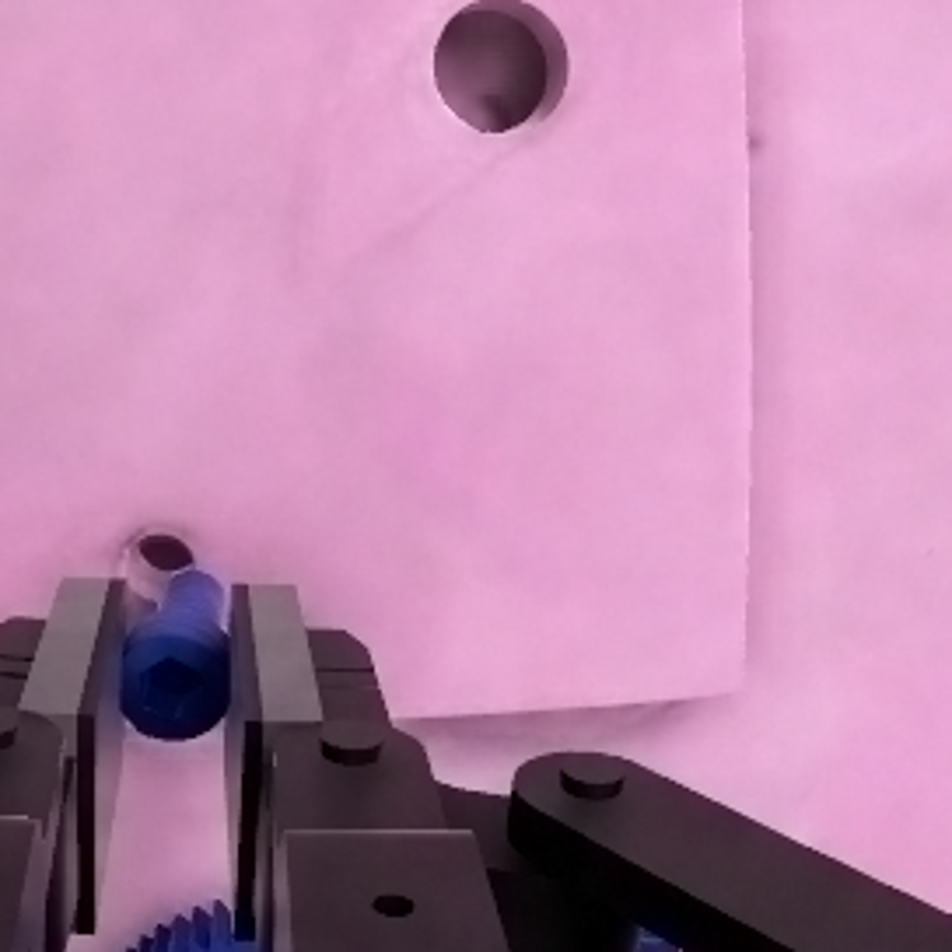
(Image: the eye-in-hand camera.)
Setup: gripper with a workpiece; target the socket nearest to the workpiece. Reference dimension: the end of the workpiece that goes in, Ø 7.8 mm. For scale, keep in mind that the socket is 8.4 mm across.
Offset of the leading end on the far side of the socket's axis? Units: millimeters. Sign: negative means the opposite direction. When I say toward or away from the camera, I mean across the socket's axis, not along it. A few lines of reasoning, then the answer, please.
Leading end at [193, 599], socket at [160, 568]
Gap along the axis ≈ 5.3 mm
Pushed straight in, it lands at [197, 586]
Its miss has a component of 7.2 px to the far side
Scale that way ≈ 7.69 px/mm
Offset = 7.2 / 7.69 = 0.9 mm
Answer: 0.9

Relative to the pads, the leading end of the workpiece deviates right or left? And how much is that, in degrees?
right, 4°

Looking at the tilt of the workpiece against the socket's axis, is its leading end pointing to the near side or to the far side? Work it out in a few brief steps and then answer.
If it were straight, the workpiece would be seen about 18° from end-on
It's seen about 21° from end-on
Its rear end leans 21 - 18 = 3° to the far side, so its leading end points to the near side
Answer: near side

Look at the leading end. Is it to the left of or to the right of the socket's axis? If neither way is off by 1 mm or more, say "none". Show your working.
Leading end at [193, 599], socket at [160, 568]
Gap along the axis ≈ 5.3 mm
Pushed straight in, it lands at [197, 586]
Its miss has a component of 40.3 px right
Scale that way ≈ 8.11 px/mm
Offset = 40.3 / 8.11 = 5.0 mm
Answer: right

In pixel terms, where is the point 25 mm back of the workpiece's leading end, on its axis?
[173, 683]

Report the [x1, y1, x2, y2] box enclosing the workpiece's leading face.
[161, 569, 226, 629]

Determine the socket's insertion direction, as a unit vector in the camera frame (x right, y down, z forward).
[0.05, -0.12, 0.99]

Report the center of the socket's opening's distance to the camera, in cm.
17.9 cm

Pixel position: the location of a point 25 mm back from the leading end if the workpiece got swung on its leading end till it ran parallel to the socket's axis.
[176, 673]
